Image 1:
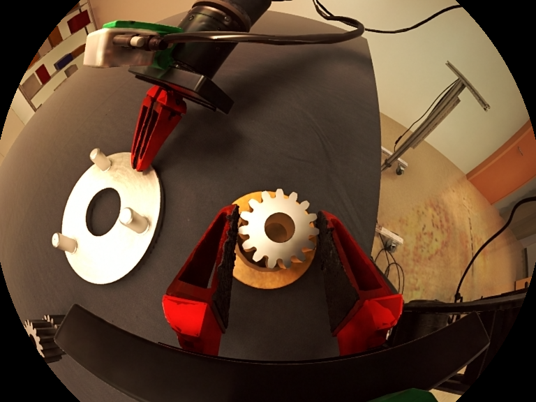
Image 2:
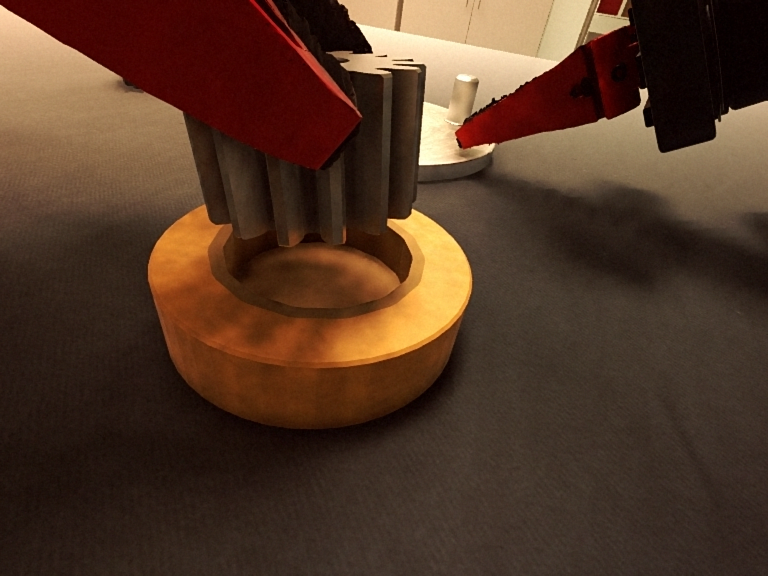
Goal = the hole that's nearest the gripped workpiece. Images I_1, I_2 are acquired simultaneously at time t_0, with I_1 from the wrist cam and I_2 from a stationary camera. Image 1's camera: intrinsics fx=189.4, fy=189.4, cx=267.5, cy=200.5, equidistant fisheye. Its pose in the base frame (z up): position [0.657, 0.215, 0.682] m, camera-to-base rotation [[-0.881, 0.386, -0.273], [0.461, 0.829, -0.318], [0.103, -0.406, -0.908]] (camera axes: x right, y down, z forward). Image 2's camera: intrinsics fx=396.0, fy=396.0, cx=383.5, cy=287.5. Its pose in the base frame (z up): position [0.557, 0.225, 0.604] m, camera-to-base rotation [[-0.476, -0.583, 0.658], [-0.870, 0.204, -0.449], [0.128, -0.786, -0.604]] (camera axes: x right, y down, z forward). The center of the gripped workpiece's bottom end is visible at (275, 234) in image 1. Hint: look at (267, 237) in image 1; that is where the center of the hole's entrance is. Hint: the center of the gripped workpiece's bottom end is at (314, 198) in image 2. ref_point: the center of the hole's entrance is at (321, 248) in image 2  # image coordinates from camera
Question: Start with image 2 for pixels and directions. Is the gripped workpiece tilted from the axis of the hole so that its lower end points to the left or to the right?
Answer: Right
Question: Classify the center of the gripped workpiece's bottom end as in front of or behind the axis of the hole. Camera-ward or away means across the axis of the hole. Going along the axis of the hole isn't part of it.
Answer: In front
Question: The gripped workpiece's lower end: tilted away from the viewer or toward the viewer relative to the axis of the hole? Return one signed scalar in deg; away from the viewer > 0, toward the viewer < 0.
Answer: -3
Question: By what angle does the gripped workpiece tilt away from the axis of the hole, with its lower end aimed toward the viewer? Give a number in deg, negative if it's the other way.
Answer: 3
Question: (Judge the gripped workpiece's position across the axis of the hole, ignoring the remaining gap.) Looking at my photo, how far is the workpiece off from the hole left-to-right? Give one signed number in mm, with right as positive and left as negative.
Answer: -1.9 mm
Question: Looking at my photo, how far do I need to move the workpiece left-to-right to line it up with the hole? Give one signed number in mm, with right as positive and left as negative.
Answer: +1.9 mm
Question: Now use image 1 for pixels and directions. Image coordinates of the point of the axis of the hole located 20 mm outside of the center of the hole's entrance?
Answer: (271, 229)
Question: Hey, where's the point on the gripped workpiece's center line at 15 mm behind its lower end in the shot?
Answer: (277, 230)
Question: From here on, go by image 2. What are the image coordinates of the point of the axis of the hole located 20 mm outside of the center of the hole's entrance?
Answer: (324, 166)
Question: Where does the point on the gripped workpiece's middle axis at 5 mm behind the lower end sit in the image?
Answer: (312, 175)
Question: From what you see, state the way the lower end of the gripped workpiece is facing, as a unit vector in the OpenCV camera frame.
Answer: [-0.03, 0.82, 0.57]
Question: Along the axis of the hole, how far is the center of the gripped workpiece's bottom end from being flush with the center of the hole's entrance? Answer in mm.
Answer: 14.0 mm
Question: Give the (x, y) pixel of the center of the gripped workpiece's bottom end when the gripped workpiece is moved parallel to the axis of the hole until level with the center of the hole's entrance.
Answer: (313, 254)
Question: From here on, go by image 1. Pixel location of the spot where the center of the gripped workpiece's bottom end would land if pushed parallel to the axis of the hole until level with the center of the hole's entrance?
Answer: (272, 239)
